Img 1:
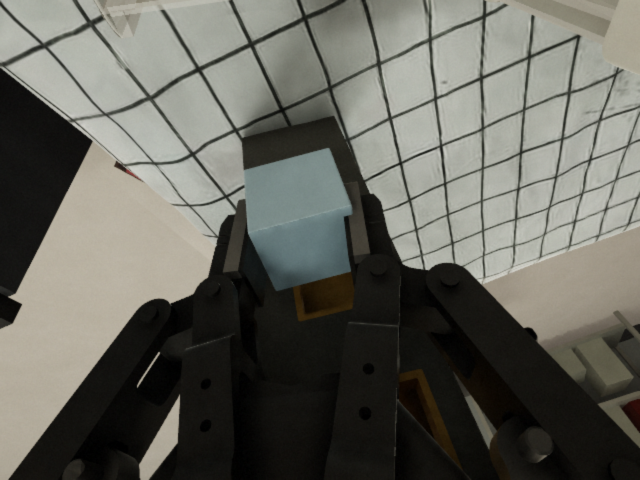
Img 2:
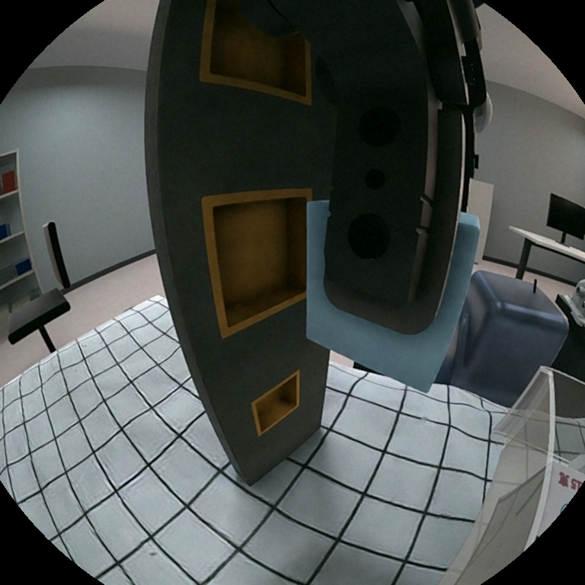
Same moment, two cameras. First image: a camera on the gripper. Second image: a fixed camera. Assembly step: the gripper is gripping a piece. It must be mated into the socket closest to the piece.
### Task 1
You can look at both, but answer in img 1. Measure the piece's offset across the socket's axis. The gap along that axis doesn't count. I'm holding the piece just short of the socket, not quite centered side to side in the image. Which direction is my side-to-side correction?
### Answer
Rightward.
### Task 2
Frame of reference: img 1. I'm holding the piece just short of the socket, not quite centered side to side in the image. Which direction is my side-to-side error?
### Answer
Leftward.
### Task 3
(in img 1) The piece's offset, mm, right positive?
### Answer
-8.8 mm
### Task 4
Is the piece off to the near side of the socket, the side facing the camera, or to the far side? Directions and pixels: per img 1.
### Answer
near
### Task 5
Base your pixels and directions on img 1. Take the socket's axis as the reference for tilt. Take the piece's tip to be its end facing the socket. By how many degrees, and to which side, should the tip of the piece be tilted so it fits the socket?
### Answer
2.0° to the left
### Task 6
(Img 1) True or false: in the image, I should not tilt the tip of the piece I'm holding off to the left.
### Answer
False
